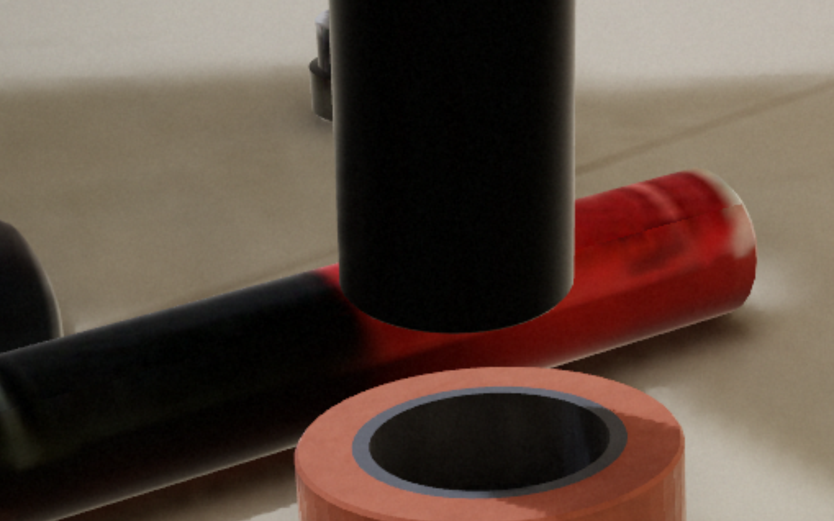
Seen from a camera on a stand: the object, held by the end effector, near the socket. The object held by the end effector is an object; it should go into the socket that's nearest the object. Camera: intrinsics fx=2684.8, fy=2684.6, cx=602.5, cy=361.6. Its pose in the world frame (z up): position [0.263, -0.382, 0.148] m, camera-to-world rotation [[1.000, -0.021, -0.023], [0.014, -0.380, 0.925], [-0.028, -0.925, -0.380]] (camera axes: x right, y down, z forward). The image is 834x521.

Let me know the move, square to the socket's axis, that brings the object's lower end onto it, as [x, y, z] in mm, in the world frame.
[3.1, -2.3, 0.0]
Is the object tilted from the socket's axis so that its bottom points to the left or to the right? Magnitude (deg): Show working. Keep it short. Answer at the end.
Bottom at [456, 281]
30 mm back along its center line: [453, 42]
If it were straight, that would be at [443, 34]
The difference has a component of 9.0 px to the right
At about 8.86 px/mm, that's 9.0 / 8.86 = 1.0 mm
Its tail end leans asin(1.0 / 30) = 2° that way, so its bottom points to the left
Answer: 2° left
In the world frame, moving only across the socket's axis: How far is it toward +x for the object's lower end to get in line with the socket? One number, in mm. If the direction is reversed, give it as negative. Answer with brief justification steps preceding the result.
Move to the right ≈ 3.0 mm, along [1.00, 0.08, 0.00]
Move away from the viewer ≈ -2.5 mm, along [-0.08, 1.00, 0.00]
x: 3.0 × 1.0 + -2.5 × -0.08 = 3.2 mm
Answer: 3.2
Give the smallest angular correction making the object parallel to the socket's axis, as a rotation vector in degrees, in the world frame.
[-6, -2, 0]
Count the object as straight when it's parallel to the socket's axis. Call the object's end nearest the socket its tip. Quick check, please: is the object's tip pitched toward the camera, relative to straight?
No
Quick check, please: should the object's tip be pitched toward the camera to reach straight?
Yes
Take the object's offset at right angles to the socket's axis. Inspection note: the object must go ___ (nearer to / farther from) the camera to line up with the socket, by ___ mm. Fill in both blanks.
Nearer to, 2.5 mm
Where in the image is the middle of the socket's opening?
[489, 439]
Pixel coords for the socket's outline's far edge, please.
[486, 393]
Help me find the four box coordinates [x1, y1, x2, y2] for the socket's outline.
[369, 392, 609, 491]
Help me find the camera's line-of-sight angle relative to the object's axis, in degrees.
63
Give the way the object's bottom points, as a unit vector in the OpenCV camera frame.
[-0.01, 0.88, 0.48]
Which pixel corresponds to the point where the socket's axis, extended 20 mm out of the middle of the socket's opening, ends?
[482, 283]
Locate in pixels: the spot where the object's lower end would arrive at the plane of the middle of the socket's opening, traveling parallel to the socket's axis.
[464, 432]
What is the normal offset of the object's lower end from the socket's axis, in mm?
3.9
